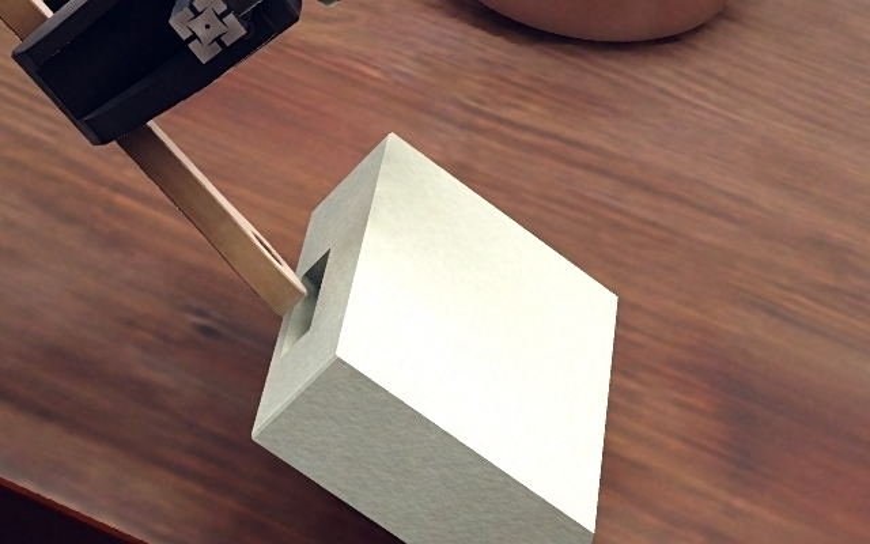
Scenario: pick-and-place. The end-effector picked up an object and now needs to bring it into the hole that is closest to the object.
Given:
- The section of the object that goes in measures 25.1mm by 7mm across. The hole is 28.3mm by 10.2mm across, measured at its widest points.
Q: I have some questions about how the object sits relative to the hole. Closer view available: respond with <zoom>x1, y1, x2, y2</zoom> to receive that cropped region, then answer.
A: <zoom>70, 50, 470, 450</zoom>
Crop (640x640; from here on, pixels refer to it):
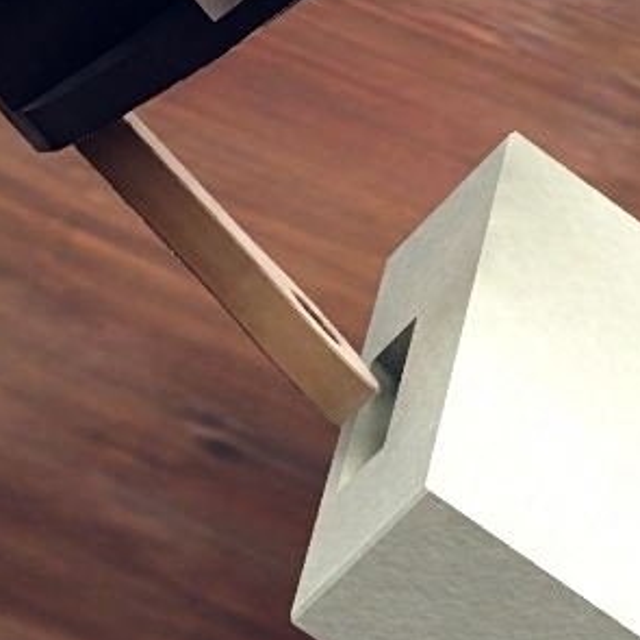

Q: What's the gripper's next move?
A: Swing the object's rear end 11.8° toward the bottom of the picture, pivoting on its leading end. Twist it 27.4° clockwise, as seen from its rear end. Shift the object 1.5 mm toward the top of the picture. Then guide it straight in.

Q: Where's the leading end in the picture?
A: x=360, y=405

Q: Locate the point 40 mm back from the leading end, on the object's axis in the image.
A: x=149, y=178

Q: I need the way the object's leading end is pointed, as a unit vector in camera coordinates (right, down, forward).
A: [0.65, 0.71, 0.27]

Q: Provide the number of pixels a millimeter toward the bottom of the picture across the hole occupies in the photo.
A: 7.8

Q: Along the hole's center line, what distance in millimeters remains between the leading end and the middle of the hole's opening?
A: 1.4 mm

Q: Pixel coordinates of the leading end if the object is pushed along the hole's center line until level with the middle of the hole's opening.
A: x=369, y=411

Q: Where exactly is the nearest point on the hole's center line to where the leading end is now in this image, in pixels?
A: x=368, y=396

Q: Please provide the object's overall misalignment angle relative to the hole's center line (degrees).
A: 11.8°
